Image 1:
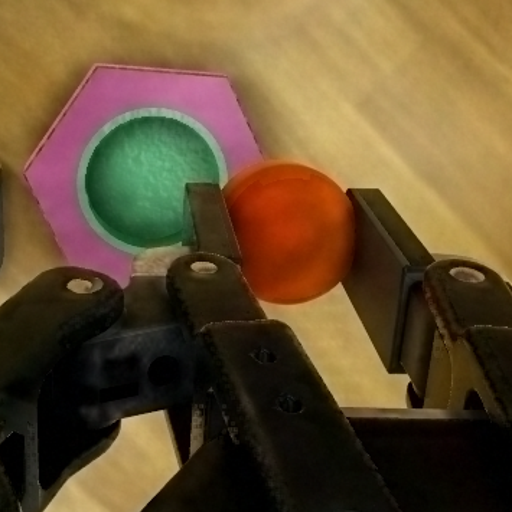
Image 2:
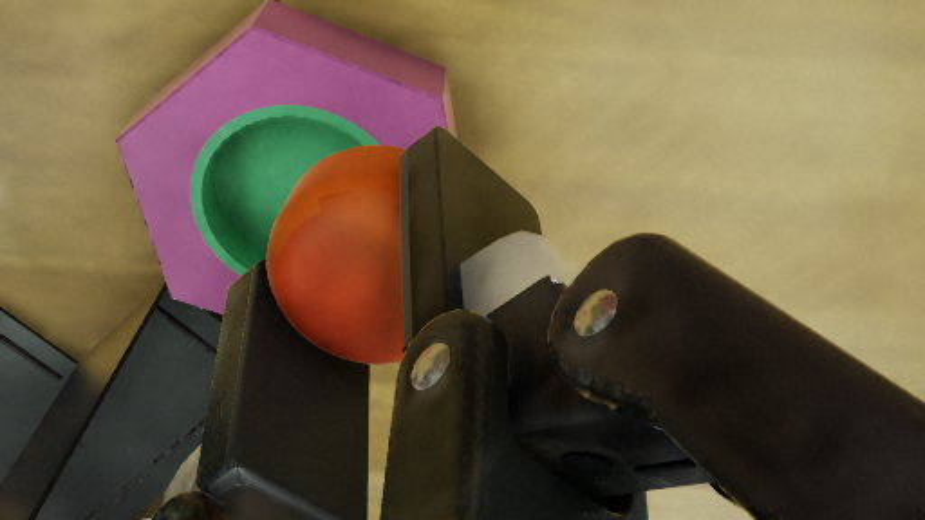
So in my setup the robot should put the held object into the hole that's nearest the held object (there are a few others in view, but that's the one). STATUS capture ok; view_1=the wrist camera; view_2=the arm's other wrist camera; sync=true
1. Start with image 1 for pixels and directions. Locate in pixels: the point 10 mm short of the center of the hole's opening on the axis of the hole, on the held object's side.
[157, 190]

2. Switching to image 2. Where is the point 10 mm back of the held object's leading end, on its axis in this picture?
[372, 272]

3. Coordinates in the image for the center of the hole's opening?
[298, 205]

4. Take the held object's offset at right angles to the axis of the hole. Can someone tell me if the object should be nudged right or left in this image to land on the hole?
It should be nudged left.

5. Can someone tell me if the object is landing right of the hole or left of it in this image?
It's landing right of it.

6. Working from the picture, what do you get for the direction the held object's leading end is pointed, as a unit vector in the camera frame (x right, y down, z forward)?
[0.09, -0.50, 0.86]

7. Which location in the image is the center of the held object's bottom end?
[384, 237]

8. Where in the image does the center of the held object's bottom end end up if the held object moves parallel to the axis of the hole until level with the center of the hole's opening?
[401, 138]

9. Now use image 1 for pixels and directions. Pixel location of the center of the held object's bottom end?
[276, 226]

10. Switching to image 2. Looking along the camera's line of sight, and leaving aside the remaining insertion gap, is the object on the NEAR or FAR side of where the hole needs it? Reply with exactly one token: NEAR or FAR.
NEAR

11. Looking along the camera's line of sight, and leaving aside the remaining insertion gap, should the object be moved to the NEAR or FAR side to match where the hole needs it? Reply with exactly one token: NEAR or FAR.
FAR

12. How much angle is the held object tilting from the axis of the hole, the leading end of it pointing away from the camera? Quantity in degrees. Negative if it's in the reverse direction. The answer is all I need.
0

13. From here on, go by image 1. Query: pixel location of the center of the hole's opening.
[152, 182]

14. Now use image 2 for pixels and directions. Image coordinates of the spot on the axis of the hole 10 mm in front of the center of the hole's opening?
[288, 233]

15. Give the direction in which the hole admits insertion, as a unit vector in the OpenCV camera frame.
[0.02, -0.52, 0.85]

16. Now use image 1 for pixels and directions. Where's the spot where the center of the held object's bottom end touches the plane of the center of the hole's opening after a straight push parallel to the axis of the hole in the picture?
[241, 193]

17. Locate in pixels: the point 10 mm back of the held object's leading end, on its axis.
[287, 235]
